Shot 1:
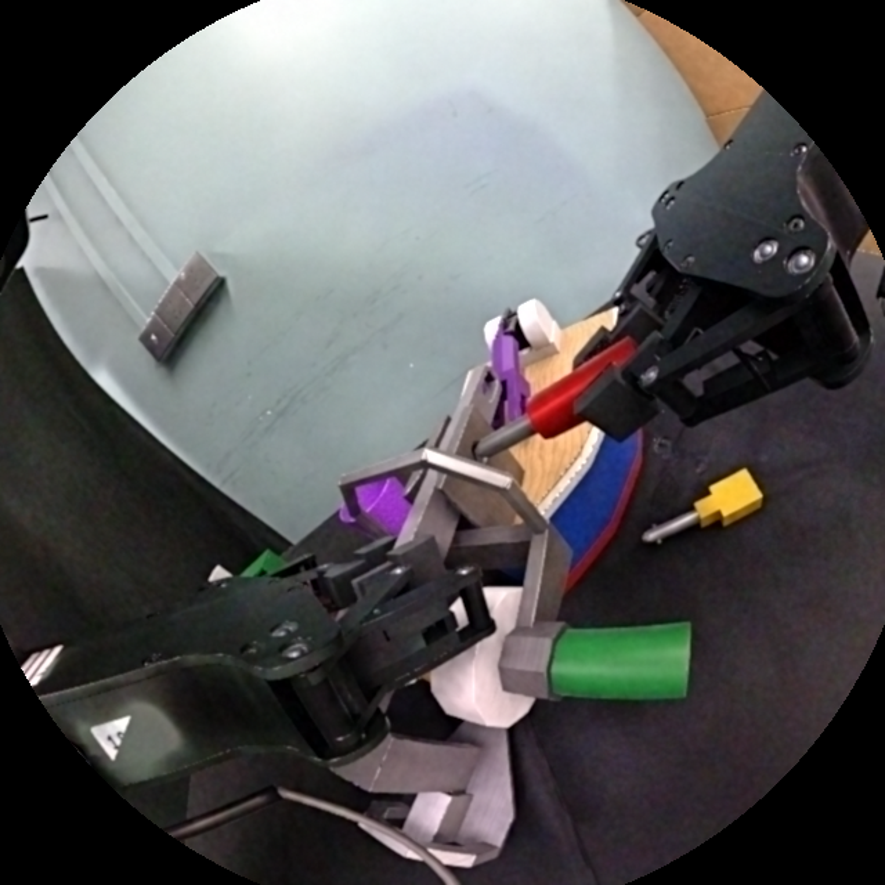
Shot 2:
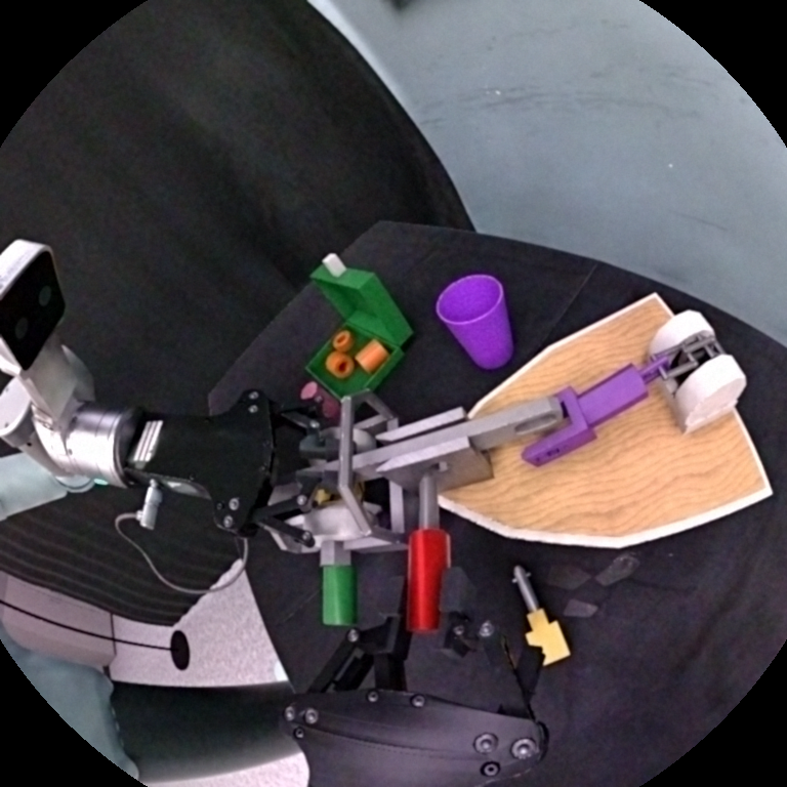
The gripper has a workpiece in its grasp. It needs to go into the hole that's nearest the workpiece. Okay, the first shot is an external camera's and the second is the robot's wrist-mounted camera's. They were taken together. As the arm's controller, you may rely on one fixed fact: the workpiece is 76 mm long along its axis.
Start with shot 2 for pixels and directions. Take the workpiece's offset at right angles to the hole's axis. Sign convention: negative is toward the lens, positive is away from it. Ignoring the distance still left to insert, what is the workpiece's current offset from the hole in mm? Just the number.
-2.2
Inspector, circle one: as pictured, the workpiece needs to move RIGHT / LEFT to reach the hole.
Right
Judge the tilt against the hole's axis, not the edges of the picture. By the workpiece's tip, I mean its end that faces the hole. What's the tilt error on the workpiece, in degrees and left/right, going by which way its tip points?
4° right
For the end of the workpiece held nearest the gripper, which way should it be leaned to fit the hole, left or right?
right
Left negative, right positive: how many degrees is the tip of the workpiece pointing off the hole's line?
4°
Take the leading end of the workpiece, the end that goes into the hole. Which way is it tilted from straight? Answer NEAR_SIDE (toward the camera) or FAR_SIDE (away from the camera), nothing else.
FAR_SIDE
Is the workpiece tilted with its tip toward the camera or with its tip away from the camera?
It's tilted 12° with its tip away from the camera.
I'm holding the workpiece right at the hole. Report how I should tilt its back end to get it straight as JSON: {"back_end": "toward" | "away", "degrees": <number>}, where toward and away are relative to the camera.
{"back_end": "away", "degrees": 12}
